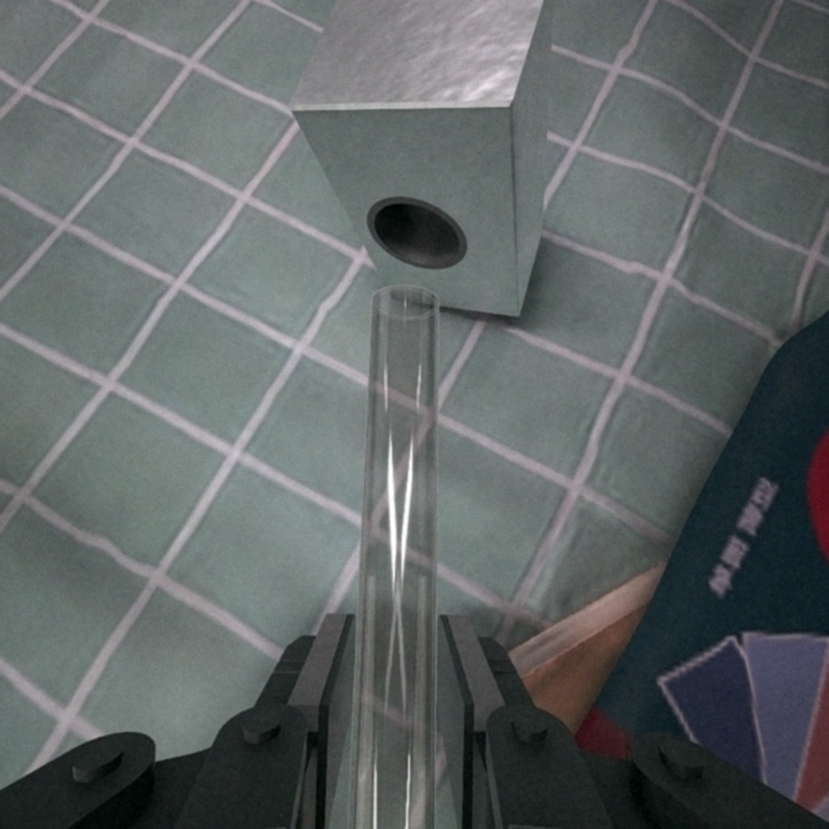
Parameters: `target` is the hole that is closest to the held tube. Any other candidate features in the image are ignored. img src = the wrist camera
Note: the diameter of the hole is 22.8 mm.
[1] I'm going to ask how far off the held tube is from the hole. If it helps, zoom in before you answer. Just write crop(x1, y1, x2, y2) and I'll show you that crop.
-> crop(90, 150, 580, 640)
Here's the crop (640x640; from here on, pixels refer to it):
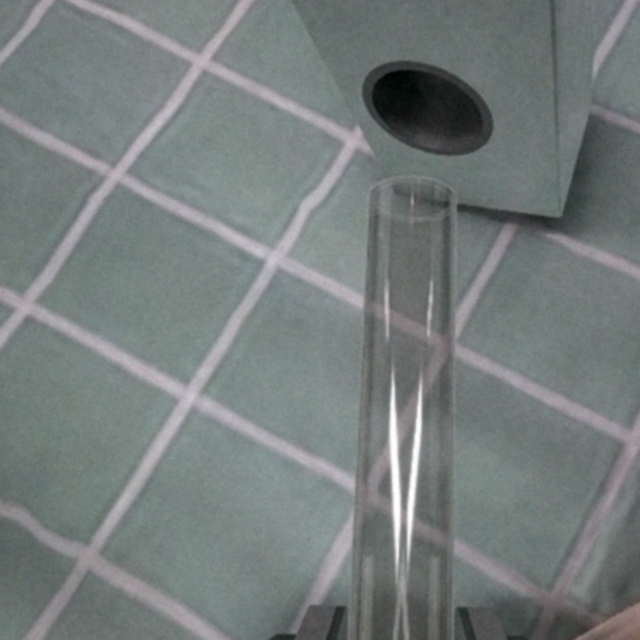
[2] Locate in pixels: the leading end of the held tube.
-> [412, 198]
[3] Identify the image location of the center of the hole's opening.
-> [427, 113]
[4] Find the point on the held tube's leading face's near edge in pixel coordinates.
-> [420, 174]
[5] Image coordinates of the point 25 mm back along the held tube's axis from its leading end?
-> [409, 309]
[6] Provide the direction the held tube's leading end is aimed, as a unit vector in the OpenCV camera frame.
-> [0.02, -0.97, 0.22]
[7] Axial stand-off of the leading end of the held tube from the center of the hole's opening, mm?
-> 11.8 mm
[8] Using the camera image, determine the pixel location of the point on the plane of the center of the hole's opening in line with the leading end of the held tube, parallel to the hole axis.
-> [428, 151]
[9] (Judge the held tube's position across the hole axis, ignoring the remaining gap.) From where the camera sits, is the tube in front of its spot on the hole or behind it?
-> behind
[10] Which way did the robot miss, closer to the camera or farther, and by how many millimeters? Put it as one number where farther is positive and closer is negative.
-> +12.6 mm
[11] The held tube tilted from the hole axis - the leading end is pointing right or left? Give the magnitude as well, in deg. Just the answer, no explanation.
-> 15.6° left
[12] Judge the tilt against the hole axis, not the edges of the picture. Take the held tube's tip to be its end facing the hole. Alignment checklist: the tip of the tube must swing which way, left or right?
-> right
